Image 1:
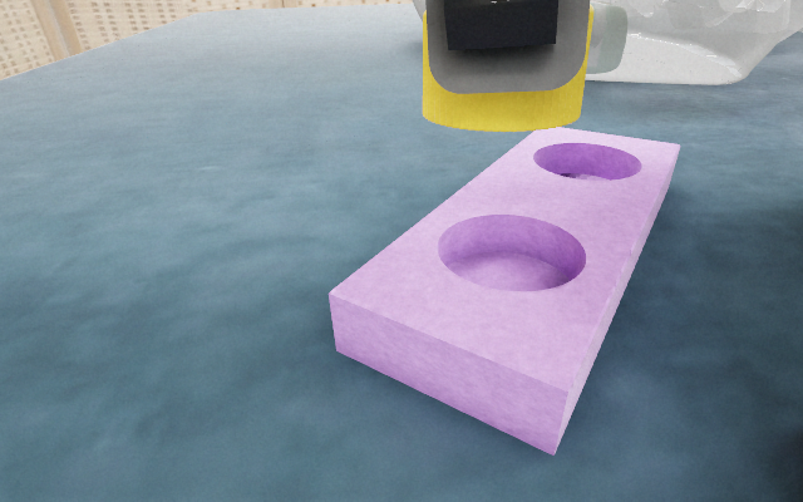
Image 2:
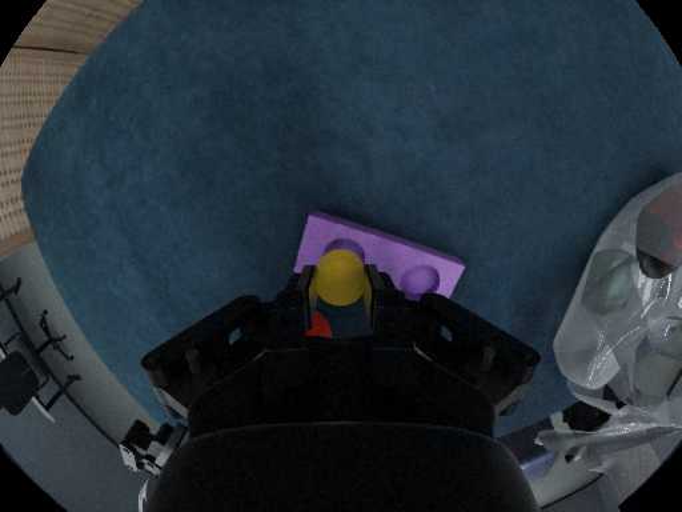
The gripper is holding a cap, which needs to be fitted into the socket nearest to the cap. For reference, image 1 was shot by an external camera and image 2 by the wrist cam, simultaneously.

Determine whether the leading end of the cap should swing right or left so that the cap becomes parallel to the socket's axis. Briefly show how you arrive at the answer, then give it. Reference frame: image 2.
Leading end at (340, 271)
10 mm back along its center line: (340, 278)
If it were straight, that would be at (339, 278)
The difference has a component of 1.1 px right
At about 1.69 px/mm, that's 1.1 / 1.69 = 0.7 mm
Its tail end leans asin(0.7 / 10) = 4° that way, so its leading end points left
Answer: Right
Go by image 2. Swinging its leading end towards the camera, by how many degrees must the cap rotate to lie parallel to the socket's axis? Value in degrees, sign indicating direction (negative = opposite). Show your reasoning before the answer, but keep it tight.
Leading end at (340, 271)
10 mm back along its center line: (340, 278)
If it were straight, that would be at (339, 278)
The difference has a component of 0.4 px closer to the camera
At about 1.49 px/mm, that's 0.4 / 1.49 = 0.3 mm
Its tail end leans asin(0.3 / 10) = 2° that way, so its leading end points farther from the camera
Answer: 2
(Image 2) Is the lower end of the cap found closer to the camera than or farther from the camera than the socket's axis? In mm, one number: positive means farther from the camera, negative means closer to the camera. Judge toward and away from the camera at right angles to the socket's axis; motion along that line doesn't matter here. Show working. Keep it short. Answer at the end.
Image 2: leading end at (340, 271), socket at (343, 259)
Image 1: leading end at (499, 113), socket at (509, 248)
Let g be the gap along the axis, d the offset away from image 2's camera, and s the offset to the right in image 2
s ≈ -0.6 mm
In image 2 it looks 7.7 mm out along the axis: 0.4 g + 0.92 d = 7.7
In image 1 it looks 25.6 mm out along the axis: 0.86 g - 0.11 d + 0.51 s = 25.6
Solving: g = 29.6 mm, d = -4.5 mm
Answer: -4.5
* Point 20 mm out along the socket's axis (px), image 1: (518, 163)
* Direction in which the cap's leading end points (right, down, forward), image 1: [0.03, 0.88, 0.47]
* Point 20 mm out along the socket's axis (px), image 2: (341, 271)
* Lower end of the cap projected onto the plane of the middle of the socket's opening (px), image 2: (343, 253)
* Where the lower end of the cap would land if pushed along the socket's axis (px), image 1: (488, 245)
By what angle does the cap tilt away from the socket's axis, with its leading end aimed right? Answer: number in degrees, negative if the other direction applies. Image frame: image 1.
1
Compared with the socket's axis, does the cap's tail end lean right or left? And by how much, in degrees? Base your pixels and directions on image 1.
1° left
